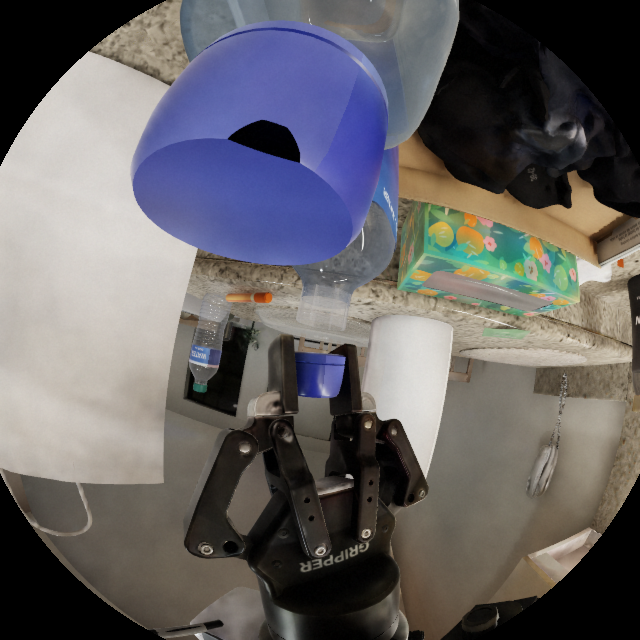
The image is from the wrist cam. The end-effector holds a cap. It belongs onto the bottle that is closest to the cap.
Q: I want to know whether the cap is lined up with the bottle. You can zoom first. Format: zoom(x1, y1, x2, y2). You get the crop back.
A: zoom(260, 310, 370, 420)
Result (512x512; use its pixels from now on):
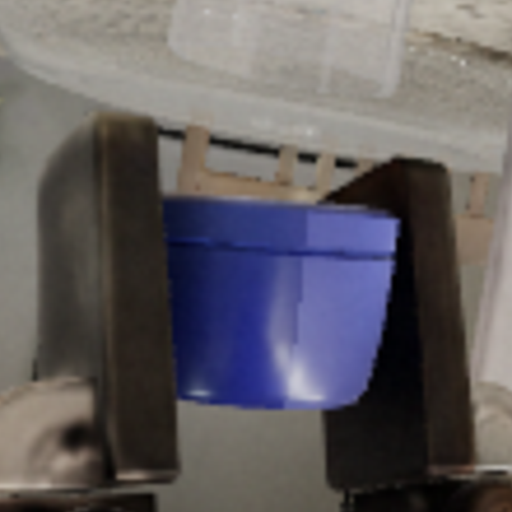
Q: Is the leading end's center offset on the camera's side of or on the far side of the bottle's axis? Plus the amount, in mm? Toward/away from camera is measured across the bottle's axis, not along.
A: Can't tell exactly from this view: somewhere between 2.0 mm to the far side and 18.0 mm to the far side. A closer look or another angle would help.
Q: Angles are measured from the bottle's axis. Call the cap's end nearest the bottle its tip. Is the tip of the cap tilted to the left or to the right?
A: The tip is tilted to the left.
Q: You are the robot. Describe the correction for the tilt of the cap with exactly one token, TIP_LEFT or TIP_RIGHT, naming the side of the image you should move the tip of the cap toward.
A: TIP_RIGHT
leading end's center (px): x=258, y=202
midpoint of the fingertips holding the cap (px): x=242, y=164
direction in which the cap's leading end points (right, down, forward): [0.07, -0.98, 0.17]
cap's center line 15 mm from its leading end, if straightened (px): x=233, y=332
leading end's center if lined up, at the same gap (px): x=257, y=201
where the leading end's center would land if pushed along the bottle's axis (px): x=282, y=79
